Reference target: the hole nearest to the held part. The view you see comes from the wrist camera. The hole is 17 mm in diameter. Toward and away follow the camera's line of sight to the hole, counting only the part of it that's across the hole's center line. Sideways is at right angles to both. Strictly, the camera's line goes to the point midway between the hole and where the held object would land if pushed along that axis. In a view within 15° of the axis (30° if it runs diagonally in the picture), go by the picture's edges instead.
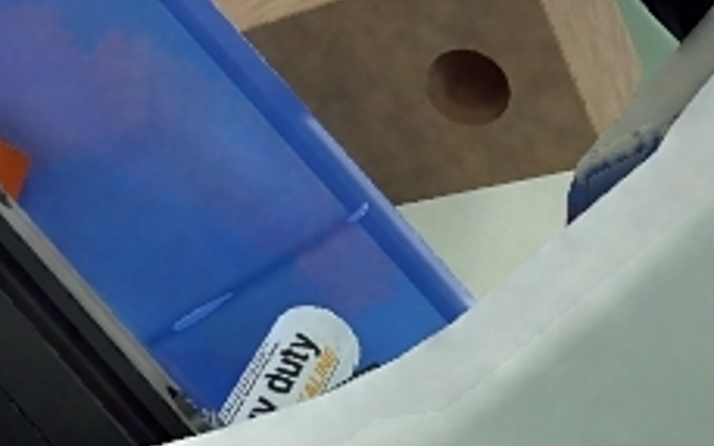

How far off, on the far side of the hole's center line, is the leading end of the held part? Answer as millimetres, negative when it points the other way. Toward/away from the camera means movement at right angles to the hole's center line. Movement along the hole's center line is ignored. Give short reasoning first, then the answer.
Leading end at (317, 341), hole at (467, 88)
Gap along the axis ≈ 70.2 mm
Pushed straight in, it lands at (447, 118)
Its miss has a component of 35.4 px to the far side
Scale that way ≈ 4.26 px/mm
Offset = 35.4 / 4.26 = 8.3 mm
Answer: 8.3
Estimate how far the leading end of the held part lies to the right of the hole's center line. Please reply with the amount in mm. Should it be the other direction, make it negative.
-0.3
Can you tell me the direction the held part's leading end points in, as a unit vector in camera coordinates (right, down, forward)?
[0.37, -0.47, 0.80]
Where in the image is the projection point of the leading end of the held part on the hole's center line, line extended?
(338, 309)
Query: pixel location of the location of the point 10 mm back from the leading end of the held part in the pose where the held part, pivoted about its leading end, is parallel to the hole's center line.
(292, 384)
